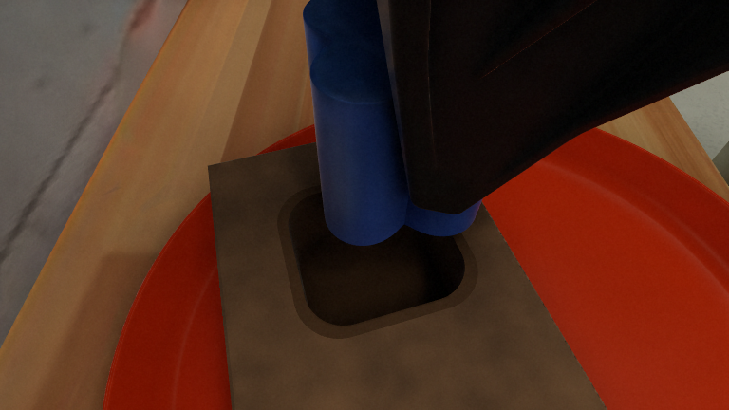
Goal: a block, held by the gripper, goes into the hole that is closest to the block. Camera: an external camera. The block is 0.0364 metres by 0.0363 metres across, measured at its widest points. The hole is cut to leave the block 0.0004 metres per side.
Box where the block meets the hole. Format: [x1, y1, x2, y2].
[200, 20, 560, 380]
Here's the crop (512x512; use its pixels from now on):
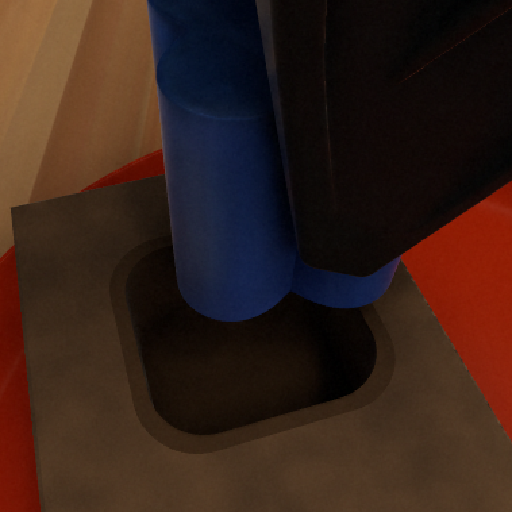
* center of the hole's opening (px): (245, 315)
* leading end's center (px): (275, 228)
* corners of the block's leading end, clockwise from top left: (164, 166), (349, 149), (407, 302), (181, 328)
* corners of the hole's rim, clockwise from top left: (116, 258), (309, 212), (396, 381), (161, 450)
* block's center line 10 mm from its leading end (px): (279, 188)
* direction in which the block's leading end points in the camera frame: [-0.01, 0.61, 0.79]
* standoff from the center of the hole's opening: 5 mm
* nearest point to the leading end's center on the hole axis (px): (245, 296)
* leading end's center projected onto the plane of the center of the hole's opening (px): (274, 248)

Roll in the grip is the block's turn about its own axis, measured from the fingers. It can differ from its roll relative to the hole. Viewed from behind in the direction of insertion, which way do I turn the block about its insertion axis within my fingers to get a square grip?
Anticlockwise

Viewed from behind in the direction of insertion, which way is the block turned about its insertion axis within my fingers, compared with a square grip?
Clockwise

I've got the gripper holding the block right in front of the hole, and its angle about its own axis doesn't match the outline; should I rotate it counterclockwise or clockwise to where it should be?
Rotate it 8.6° counterclockwise.

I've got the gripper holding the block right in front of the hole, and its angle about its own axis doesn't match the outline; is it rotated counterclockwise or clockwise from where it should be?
It's rotated 8.6° clockwise from where it should be.

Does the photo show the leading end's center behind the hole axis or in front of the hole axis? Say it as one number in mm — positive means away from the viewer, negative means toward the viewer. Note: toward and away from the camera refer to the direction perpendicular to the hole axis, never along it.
15

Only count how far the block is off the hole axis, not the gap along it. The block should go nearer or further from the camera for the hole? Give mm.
Nearer, 15 mm.

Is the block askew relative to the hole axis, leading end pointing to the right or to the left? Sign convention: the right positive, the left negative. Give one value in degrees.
-1.7

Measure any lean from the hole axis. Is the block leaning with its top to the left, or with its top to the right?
Top to the right

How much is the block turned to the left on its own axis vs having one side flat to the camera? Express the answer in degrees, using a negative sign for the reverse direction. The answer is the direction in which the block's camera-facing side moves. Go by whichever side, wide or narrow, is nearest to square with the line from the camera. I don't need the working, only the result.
-14.7
